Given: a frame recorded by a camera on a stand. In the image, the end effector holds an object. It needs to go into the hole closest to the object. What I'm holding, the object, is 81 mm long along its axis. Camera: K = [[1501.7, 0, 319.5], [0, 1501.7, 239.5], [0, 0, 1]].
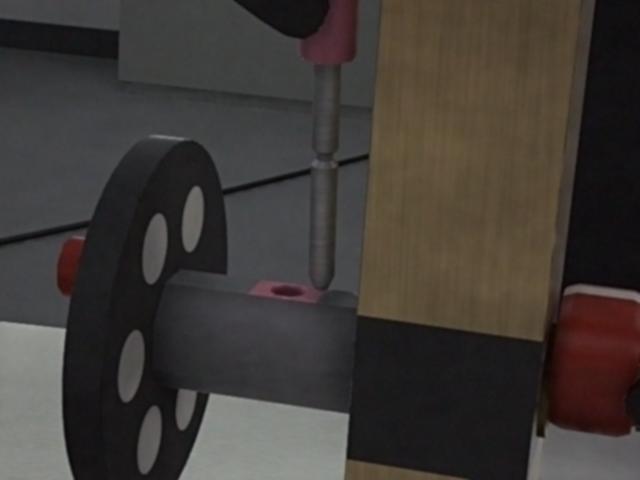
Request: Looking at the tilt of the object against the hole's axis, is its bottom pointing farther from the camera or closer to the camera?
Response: farther

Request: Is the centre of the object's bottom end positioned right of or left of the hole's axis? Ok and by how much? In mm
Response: right, 8 mm

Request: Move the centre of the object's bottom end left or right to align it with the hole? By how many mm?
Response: left, 8 mm

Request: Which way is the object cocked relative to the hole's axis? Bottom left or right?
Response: right

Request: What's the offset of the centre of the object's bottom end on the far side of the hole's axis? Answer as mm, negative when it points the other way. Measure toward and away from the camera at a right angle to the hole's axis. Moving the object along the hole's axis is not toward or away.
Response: -4

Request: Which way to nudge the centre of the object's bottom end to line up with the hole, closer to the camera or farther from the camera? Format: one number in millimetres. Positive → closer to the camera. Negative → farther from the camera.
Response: -4

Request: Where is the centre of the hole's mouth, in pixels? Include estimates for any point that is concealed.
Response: (287, 291)

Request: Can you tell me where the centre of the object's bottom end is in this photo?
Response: (321, 288)

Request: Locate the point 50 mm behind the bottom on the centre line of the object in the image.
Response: (327, 79)

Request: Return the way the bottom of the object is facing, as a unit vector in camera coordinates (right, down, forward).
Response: [-0.03, 0.91, 0.41]

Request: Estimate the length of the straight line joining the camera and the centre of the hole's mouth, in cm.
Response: 34.8 cm

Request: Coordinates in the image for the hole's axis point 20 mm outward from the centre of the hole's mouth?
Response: (293, 208)

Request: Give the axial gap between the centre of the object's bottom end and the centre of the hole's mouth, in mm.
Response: 2 mm

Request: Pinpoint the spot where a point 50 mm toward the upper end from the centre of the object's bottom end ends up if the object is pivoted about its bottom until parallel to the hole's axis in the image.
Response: (336, 73)

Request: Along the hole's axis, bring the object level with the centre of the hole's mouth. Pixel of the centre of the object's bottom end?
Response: (320, 298)

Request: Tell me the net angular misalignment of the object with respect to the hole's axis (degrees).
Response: 7°
